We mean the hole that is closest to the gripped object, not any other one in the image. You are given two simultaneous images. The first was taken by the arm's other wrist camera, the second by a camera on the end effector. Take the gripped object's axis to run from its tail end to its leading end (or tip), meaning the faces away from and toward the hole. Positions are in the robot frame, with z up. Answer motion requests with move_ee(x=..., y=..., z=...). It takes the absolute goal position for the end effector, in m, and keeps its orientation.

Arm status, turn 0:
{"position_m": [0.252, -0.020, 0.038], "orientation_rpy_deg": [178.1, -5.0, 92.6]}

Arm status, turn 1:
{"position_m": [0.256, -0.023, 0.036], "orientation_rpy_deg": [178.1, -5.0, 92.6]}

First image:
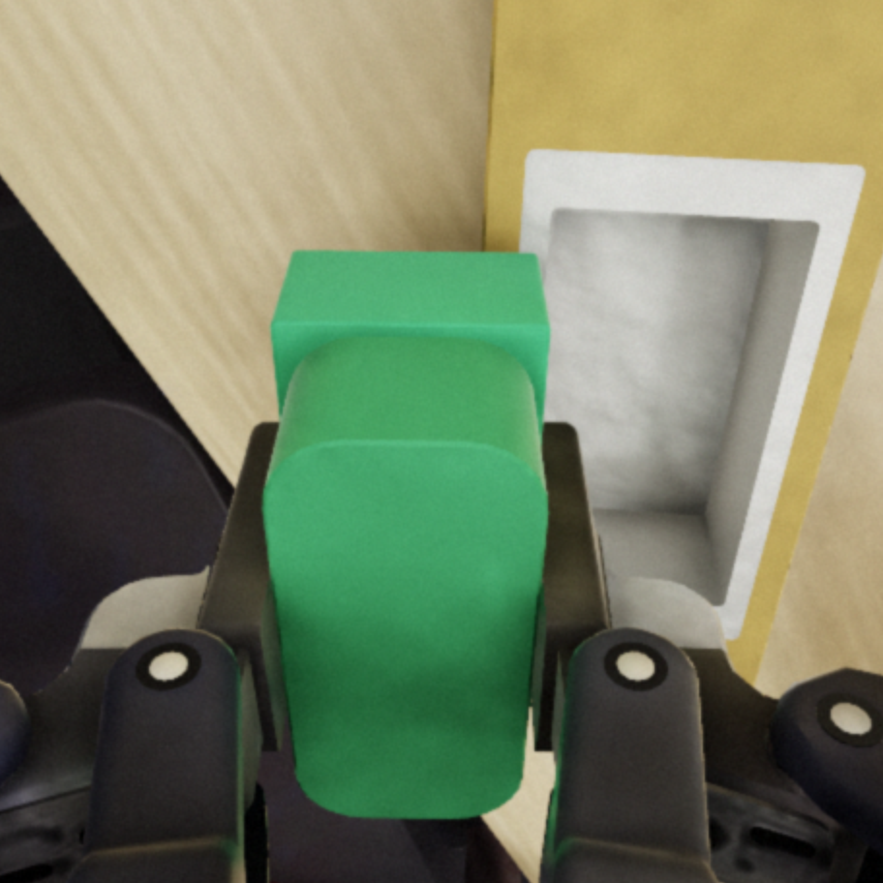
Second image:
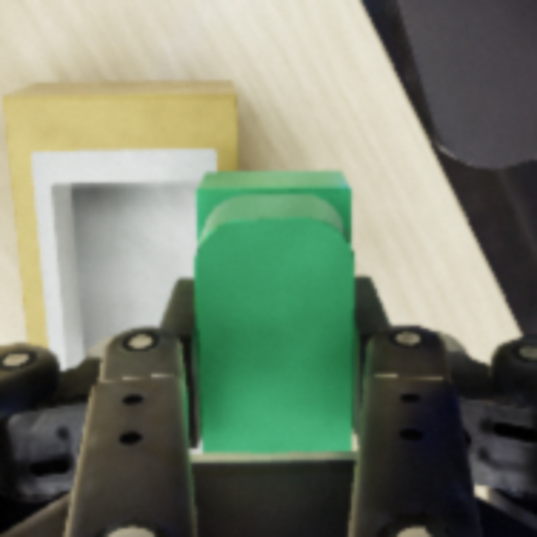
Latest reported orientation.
[178.1, -5.0, 92.6]

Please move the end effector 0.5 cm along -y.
move_ee(x=0.256, y=-0.028, z=0.036)
